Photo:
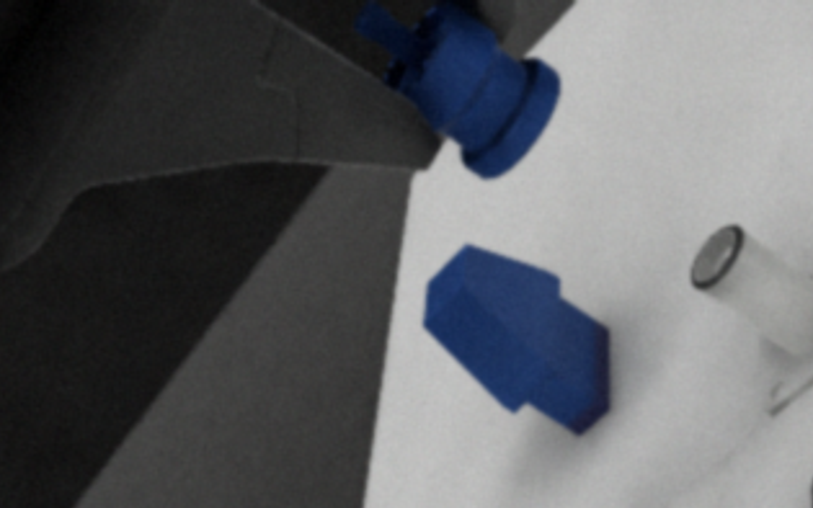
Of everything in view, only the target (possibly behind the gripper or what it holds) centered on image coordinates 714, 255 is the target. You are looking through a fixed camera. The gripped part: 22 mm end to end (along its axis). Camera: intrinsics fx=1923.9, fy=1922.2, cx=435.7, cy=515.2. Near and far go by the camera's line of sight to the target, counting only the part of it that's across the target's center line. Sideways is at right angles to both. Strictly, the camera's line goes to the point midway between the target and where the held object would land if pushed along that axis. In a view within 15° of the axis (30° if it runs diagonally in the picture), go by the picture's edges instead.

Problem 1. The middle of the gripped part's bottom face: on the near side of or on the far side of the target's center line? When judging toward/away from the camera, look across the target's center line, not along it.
Far side

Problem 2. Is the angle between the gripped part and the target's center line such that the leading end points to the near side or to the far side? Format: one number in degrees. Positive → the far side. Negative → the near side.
1

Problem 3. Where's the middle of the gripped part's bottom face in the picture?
[521, 127]

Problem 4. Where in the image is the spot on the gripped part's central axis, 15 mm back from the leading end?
[415, 51]

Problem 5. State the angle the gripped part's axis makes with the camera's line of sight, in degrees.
71

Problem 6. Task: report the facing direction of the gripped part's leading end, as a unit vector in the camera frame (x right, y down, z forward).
[0.79, 0.47, 0.40]

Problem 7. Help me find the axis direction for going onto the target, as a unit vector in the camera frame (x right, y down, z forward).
[0.80, 0.47, 0.39]

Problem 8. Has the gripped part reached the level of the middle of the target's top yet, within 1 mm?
No

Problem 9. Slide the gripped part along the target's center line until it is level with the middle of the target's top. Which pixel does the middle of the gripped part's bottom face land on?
[688, 243]

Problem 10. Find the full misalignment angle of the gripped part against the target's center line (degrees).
1

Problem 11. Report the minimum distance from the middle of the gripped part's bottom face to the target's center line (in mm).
7.6
